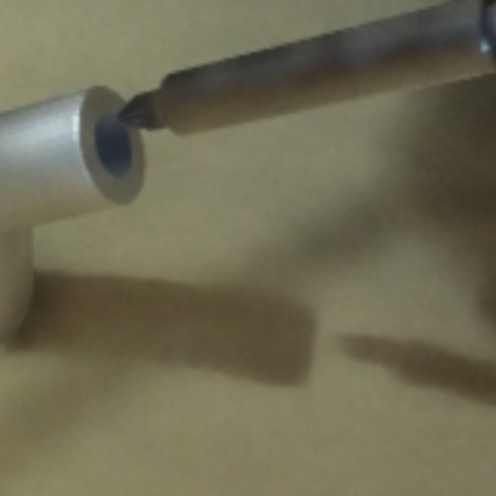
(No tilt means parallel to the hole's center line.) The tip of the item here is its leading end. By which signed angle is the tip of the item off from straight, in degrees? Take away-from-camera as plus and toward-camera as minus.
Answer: +10°

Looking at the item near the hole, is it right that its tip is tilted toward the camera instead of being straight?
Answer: No

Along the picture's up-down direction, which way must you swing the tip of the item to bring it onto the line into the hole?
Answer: Downward

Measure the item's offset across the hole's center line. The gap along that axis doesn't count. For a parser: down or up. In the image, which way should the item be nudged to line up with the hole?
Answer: down

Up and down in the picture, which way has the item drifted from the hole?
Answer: Up

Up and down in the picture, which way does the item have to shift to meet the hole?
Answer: Down
